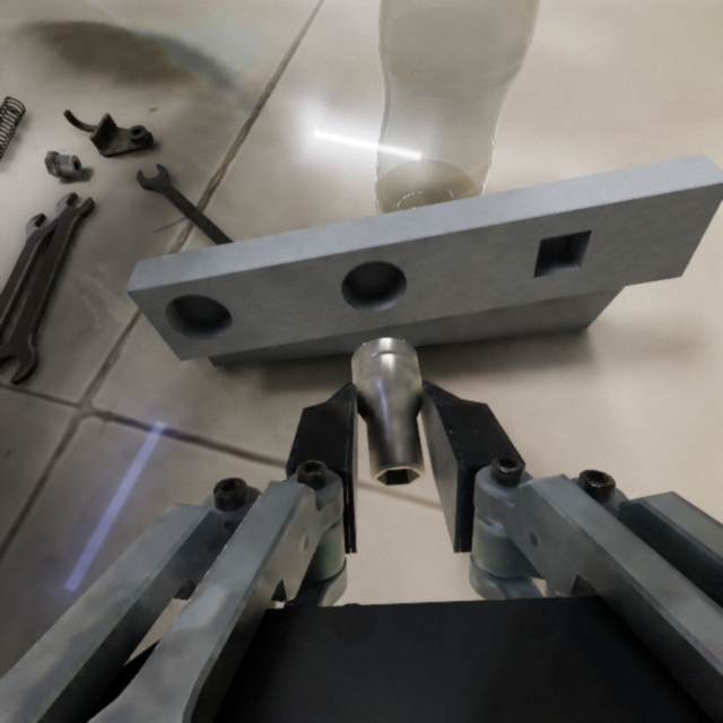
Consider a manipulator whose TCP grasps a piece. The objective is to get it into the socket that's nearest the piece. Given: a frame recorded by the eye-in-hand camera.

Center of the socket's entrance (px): (374, 288)
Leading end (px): (383, 354)
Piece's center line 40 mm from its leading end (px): (397, 470)
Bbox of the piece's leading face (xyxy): [352, 334, 414, 373]
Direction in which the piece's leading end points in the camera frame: [-0.06, -0.79, 0.61]
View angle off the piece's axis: 51.6°
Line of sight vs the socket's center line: 41.2°
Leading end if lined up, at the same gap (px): (382, 347)
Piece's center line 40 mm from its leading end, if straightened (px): (399, 468)
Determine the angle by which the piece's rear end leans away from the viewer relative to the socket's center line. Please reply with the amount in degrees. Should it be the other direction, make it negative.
+1.6
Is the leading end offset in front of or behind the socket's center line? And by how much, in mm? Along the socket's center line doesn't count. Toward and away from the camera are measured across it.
Behind, 3.5 mm
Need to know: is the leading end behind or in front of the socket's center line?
Behind
